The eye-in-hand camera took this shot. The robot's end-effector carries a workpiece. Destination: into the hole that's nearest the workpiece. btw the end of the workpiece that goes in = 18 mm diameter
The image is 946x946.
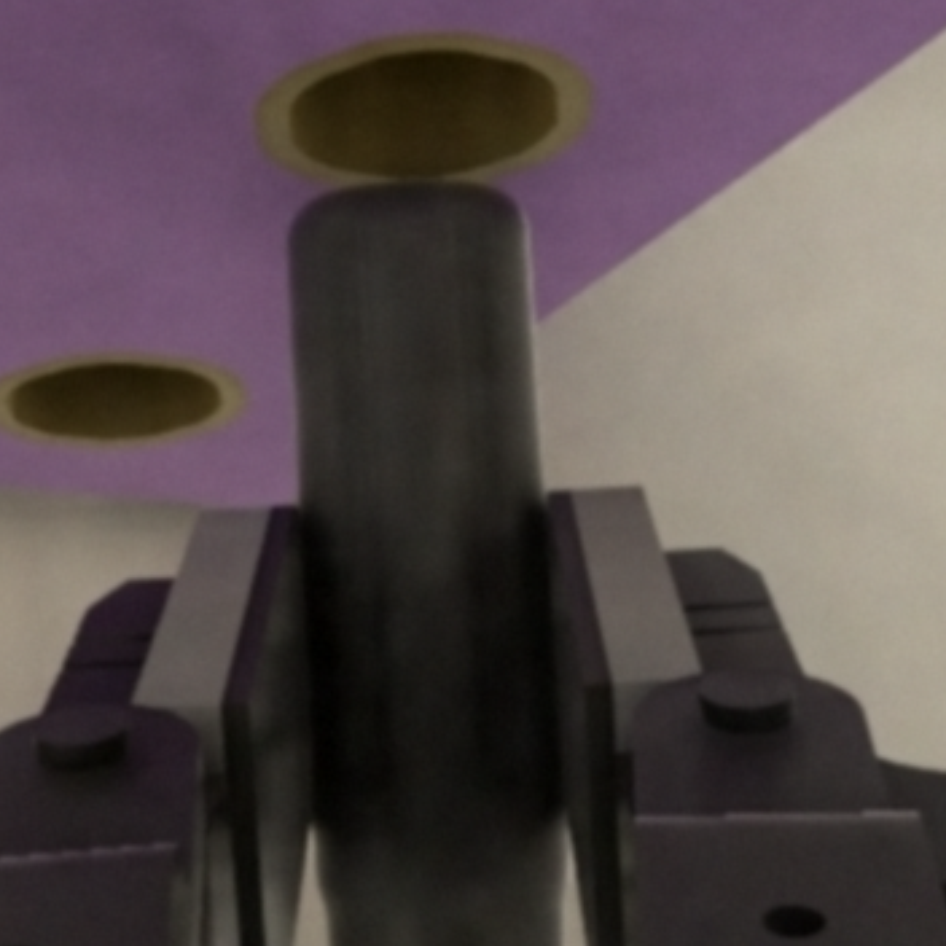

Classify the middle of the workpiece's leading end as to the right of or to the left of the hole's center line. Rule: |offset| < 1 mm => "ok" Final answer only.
left
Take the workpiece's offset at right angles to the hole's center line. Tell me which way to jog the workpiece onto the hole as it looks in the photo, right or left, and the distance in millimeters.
Right, 2 millimeters
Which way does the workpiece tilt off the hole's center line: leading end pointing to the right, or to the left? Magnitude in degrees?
right, 1.2°
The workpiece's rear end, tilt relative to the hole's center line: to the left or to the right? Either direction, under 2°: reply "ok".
ok
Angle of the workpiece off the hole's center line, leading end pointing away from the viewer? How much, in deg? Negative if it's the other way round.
-18.6
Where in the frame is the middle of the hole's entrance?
(424, 117)
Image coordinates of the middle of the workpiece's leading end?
(404, 187)
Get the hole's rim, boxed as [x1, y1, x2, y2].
[288, 49, 560, 178]
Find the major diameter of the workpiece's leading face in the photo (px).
222 px
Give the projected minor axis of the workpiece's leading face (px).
26 px
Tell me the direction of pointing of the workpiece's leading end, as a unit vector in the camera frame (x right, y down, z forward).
[-0.06, -0.99, 0.15]
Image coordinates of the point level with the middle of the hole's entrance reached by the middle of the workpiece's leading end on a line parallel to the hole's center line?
(399, 120)
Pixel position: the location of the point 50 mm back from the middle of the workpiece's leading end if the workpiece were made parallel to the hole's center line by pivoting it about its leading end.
(458, 901)
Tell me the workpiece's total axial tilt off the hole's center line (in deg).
18.6°
